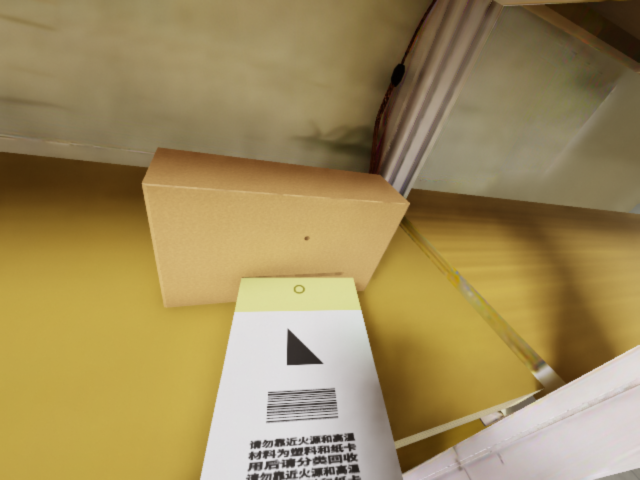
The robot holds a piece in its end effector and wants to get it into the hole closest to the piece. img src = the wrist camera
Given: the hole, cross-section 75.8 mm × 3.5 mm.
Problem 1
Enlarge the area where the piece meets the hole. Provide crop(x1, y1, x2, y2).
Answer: crop(180, 170, 490, 480)
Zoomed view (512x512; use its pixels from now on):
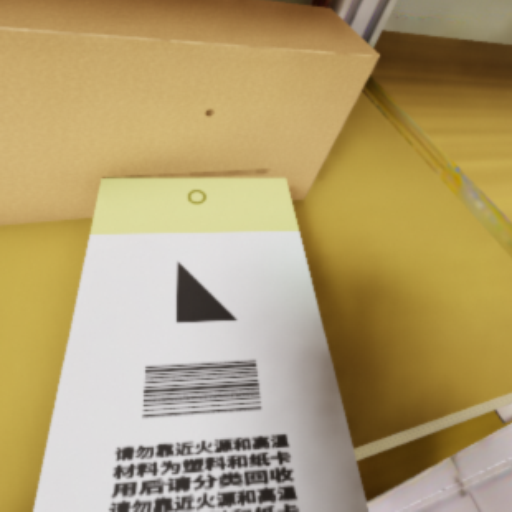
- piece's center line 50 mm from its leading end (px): (199, 300)
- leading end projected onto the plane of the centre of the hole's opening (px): (190, 161)

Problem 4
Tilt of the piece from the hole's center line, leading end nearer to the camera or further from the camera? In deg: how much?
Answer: further, 2.5°

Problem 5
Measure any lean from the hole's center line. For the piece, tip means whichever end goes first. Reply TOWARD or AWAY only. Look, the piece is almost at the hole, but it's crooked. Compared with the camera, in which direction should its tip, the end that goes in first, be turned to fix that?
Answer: TOWARD

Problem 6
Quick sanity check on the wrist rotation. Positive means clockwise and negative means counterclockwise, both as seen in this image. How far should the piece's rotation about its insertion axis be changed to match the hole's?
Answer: 9.4°

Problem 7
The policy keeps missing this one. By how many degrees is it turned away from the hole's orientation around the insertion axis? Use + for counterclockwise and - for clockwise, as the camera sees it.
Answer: 9.4°

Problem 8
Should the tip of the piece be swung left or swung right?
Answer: It should be swung left.

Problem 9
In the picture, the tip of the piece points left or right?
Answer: right
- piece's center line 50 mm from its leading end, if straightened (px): (233, 295)
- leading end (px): (196, 178)
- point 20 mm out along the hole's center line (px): (204, 211)
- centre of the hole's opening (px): (192, 175)

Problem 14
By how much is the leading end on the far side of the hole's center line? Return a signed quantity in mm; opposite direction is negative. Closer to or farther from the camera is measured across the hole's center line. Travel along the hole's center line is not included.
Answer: -9.2

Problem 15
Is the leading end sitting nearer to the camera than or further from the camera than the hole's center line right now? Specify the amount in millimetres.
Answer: nearer, 9.2 mm
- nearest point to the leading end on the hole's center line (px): (198, 192)
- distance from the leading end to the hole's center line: 9.2 mm
